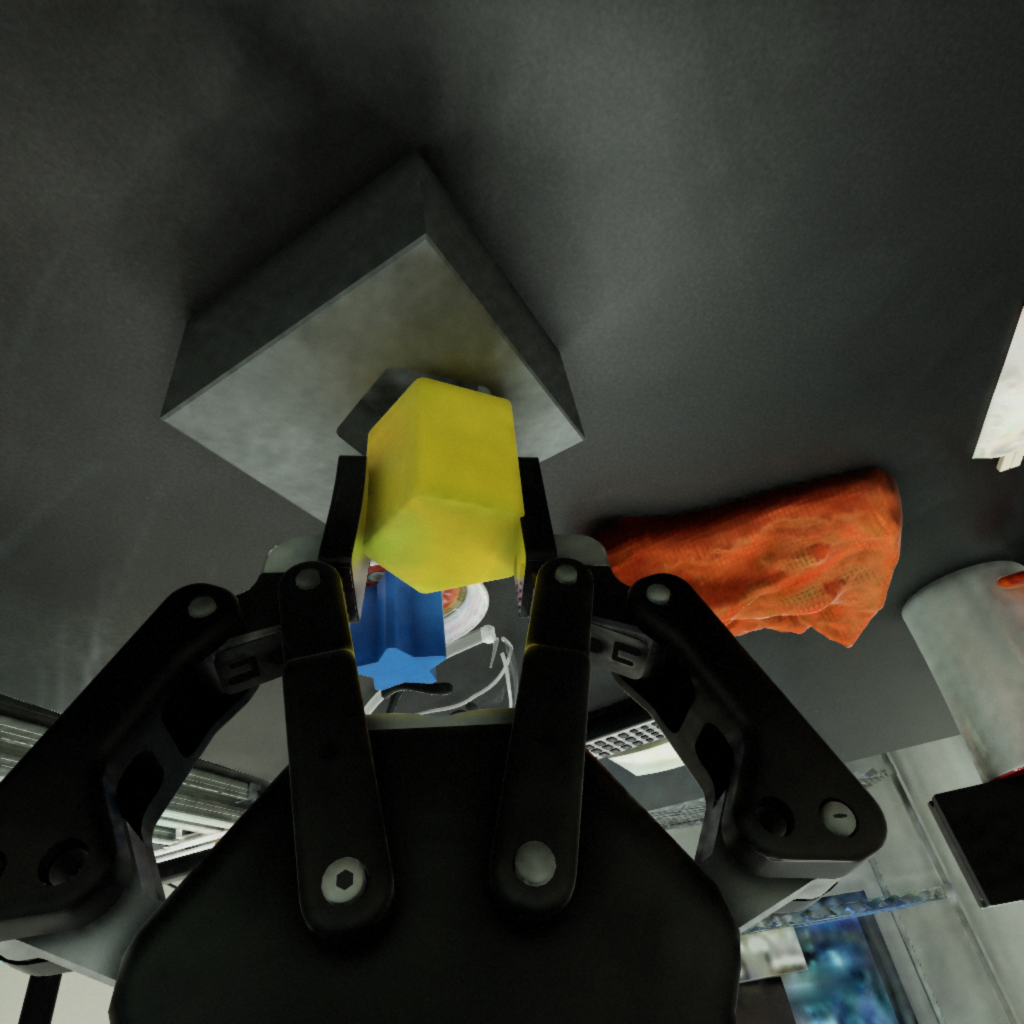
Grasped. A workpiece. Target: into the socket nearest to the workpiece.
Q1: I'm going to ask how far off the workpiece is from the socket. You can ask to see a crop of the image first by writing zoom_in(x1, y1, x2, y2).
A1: zoom_in(230, 310, 570, 650)
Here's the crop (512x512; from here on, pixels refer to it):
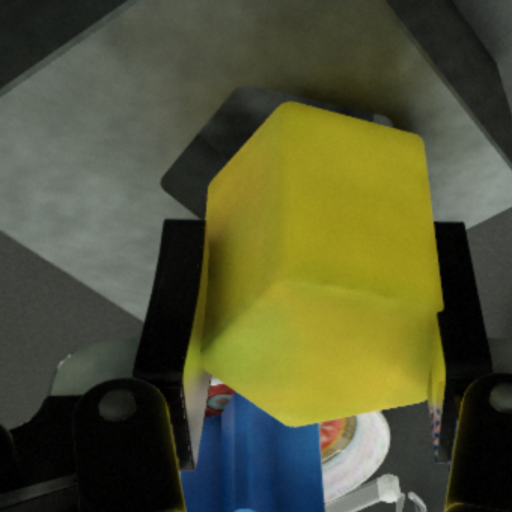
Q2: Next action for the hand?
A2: Swing the workpiece's back end 4° right, pivoting on its leading end. Shift the workpiece 0.0067 m left. Then slide it straight in.
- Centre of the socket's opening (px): [287, 179]
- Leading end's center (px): [324, 186]
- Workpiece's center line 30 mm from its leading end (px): [327, 313]
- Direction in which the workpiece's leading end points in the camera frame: [-0.08, -0.77, 0.63]
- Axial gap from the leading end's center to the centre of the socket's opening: 0.0022 m
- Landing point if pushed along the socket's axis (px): [323, 178]
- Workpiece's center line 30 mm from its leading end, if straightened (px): [338, 313]
